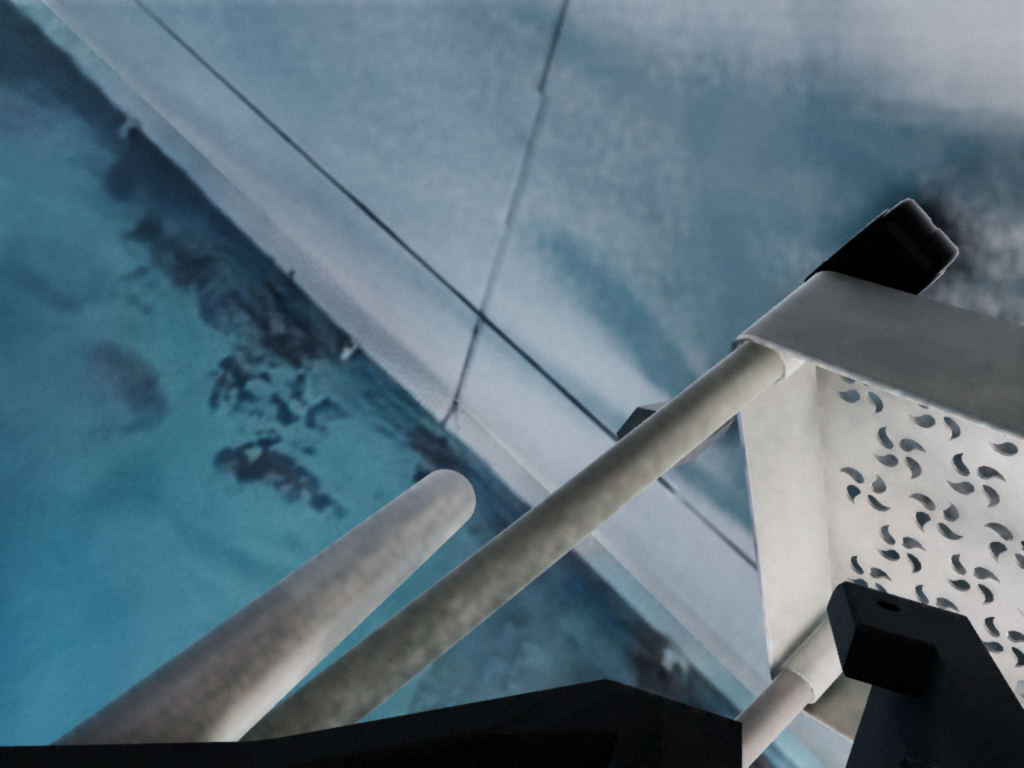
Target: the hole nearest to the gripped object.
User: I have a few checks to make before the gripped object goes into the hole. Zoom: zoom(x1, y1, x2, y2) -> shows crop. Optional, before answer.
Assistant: zoom(240, 228, 780, 768)
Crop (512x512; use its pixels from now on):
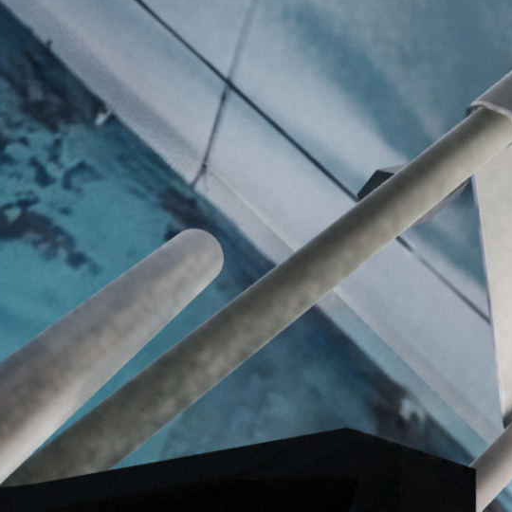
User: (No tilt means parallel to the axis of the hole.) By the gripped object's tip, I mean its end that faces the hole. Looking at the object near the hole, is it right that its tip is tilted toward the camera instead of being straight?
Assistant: No
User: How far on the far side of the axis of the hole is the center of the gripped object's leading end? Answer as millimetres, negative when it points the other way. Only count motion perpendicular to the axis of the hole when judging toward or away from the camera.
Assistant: 0
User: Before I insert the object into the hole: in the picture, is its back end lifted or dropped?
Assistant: Dropped
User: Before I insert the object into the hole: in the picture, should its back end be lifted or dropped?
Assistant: Lifted
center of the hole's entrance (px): (387, 201)
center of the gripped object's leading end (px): (196, 256)
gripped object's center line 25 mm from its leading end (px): (168, 279)
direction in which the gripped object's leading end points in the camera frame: [0.22, -0.13, 0.97]
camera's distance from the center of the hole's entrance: 44.3 cm
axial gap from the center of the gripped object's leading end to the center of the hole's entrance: 168 mm
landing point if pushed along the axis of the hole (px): (386, 200)
